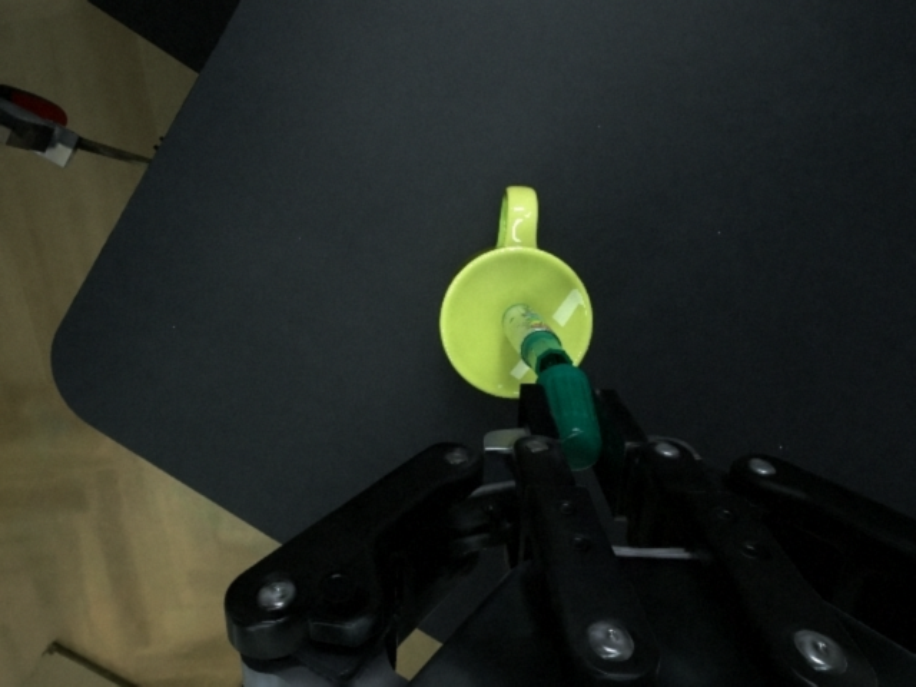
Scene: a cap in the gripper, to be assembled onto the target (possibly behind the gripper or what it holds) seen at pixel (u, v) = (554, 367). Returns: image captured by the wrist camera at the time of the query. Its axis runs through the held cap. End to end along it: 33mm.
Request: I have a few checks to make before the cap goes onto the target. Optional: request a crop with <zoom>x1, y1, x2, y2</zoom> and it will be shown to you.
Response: <zoom>490, 310, 640, 460</zoom>
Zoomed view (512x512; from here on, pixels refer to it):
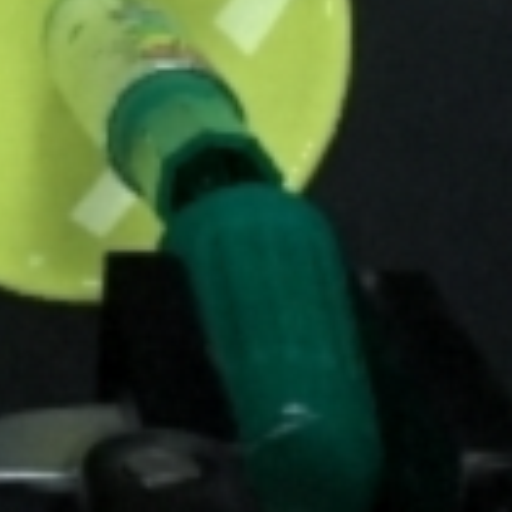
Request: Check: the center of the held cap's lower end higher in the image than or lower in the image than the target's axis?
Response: Lower
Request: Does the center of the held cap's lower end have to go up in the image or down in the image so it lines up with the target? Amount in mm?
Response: Up, 5.0 mm
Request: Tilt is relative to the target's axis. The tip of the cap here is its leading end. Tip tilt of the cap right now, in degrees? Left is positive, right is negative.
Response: -2°
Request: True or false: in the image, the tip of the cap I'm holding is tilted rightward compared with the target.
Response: True
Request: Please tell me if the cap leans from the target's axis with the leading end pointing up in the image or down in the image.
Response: Up
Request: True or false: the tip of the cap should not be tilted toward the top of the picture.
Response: True
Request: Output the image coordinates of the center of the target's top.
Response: (219, 194)
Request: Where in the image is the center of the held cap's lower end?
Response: (243, 261)
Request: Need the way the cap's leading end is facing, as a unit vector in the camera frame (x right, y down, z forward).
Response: [0.04, -0.49, 0.87]
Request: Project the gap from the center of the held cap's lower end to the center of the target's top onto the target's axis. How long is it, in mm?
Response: 6.2 mm
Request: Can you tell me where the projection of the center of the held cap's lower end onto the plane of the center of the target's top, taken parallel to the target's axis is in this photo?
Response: (232, 245)
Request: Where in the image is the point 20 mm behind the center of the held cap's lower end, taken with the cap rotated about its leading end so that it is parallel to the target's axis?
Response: (284, 321)
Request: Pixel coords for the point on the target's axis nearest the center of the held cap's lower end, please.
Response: (230, 209)
